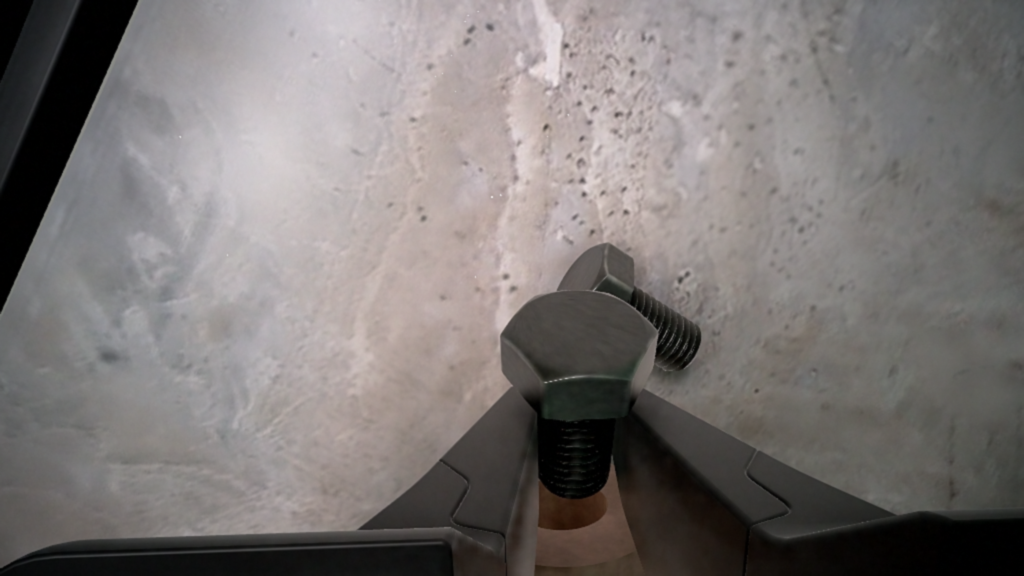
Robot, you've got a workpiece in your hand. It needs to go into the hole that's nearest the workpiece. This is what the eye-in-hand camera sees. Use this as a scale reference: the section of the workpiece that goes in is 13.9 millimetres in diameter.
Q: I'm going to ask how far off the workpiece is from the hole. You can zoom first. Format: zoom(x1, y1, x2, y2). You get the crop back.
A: zoom(360, 86, 850, 576)
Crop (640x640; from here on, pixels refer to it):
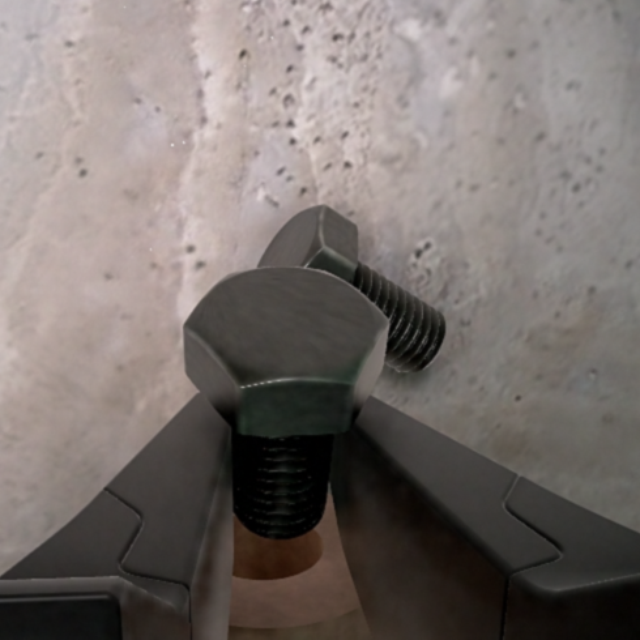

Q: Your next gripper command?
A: Swing the workpiece's tail end 2 degrees left and 23 degrees away from the camera, pivoting on its leading end. Move the workpiece 2.7 mm left and 10.0 mm away from the camera. Then push it straight in.

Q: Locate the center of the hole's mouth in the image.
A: (260, 543)

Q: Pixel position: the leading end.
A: (278, 503)

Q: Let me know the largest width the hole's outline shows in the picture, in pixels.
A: 124 px

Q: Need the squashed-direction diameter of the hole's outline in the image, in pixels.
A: 67 px

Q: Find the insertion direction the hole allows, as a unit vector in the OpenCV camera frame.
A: [0.03, 0.98, 0.19]

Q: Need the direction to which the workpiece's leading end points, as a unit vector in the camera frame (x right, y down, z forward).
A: [0.02, 0.82, 0.57]

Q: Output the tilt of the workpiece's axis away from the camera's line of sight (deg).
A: 39 degrees

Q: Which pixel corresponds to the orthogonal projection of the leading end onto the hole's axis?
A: (259, 471)

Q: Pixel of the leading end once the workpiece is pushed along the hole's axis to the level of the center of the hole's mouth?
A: (279, 581)

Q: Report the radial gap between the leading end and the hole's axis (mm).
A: 10.4 mm
